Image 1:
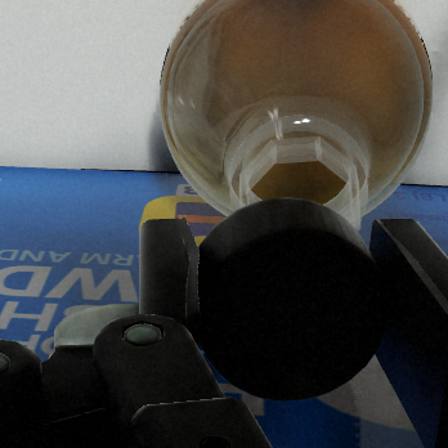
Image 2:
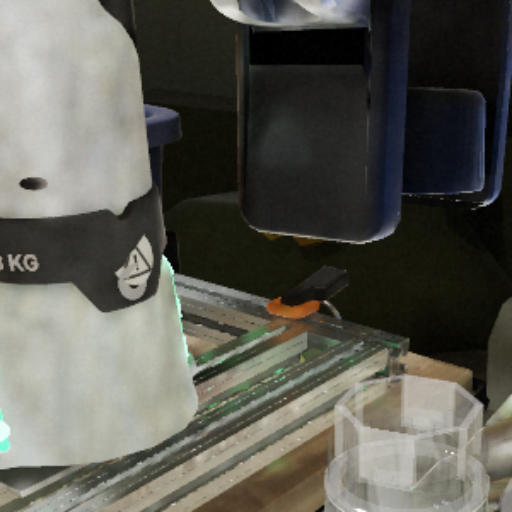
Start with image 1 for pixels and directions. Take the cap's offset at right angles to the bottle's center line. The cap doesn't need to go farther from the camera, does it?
Yes, it does.
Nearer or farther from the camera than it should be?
nearer
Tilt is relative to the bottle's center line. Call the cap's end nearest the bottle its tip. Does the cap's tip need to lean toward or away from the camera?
It needs to lean toward the camera.
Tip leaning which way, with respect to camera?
Away from the camera.
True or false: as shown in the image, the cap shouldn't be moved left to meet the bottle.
True
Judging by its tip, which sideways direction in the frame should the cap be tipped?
Right
